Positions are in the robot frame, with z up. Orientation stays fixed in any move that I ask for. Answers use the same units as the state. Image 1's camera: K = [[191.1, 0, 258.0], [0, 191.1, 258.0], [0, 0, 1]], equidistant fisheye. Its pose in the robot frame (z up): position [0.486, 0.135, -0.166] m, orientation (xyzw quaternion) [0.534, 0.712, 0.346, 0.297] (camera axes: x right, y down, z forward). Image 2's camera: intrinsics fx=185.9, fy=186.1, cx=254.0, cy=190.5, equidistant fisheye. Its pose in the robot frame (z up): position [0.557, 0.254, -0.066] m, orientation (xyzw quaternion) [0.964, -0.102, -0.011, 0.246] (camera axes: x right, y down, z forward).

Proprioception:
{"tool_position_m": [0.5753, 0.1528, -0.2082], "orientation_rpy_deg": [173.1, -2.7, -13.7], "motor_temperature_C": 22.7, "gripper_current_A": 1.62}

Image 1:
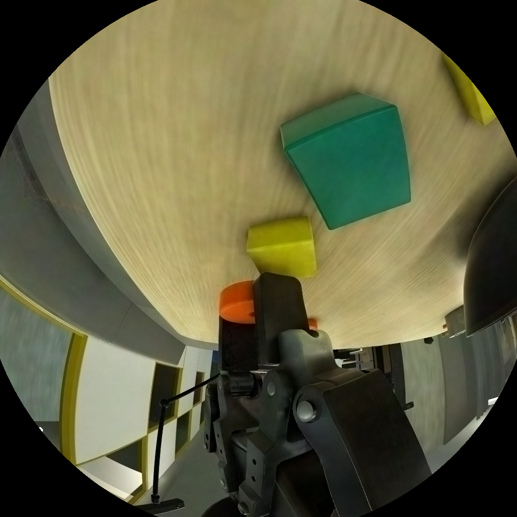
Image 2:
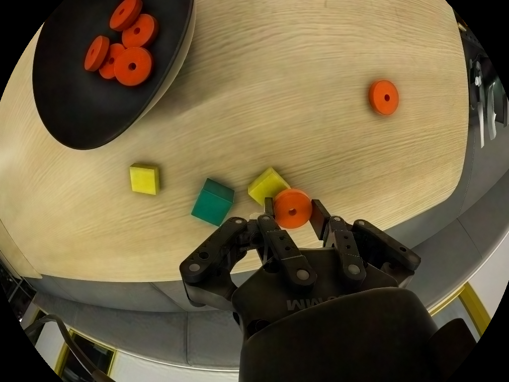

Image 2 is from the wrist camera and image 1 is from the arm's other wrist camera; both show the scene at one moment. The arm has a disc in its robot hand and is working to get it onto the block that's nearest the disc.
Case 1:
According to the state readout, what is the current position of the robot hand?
[0.5753, 0.1528, -0.2082]
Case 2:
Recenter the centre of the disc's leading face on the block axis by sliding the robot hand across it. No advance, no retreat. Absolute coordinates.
[0.5591, 0.1639, -0.2082]
